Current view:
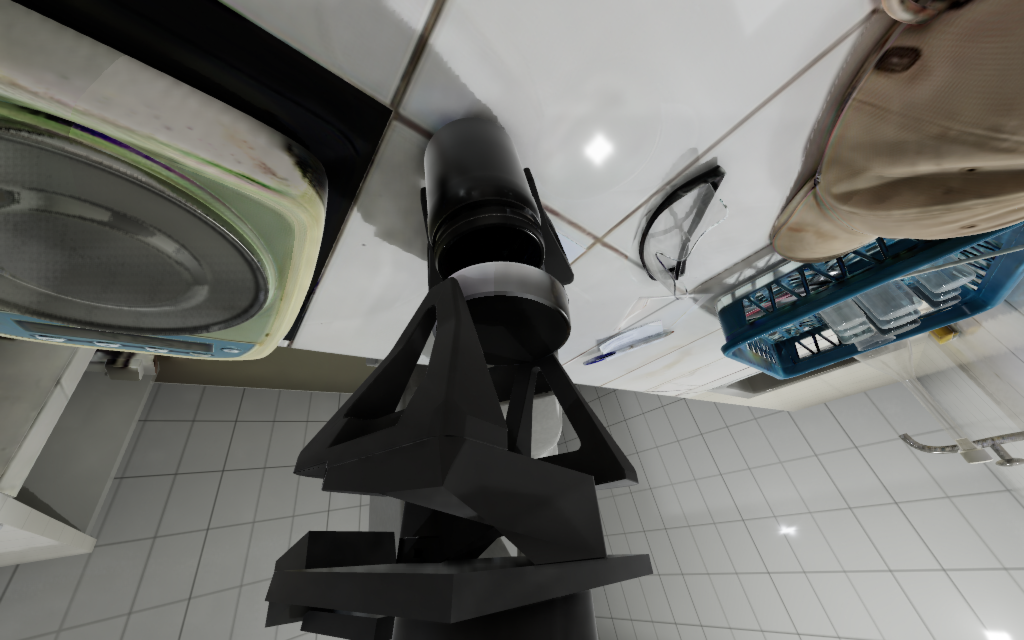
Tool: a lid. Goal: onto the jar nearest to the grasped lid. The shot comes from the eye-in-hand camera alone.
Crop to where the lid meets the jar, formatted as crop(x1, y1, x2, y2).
crop(370, 140, 570, 340)
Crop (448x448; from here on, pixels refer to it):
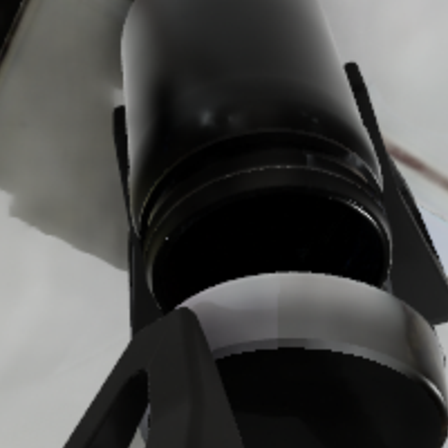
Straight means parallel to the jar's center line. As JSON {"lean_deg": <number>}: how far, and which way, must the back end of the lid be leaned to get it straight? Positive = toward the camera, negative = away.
{"lean_deg": -4.6}
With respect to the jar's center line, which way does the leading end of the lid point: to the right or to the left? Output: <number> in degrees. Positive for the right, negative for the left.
9.9
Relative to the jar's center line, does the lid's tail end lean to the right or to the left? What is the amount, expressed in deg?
9.9° left
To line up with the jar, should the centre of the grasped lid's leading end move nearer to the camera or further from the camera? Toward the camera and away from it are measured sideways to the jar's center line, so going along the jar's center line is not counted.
nearer
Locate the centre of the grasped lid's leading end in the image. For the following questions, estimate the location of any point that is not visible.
[295, 375]
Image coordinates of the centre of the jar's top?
[274, 280]
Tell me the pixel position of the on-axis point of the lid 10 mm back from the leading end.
[295, 412]
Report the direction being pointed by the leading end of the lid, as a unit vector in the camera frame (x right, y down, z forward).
[-0.01, -0.82, 0.57]
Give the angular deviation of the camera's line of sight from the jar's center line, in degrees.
48.9
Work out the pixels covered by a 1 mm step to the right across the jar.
4.2
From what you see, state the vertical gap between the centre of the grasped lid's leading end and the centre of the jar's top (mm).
26
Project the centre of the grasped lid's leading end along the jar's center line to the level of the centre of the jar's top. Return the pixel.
[277, 287]
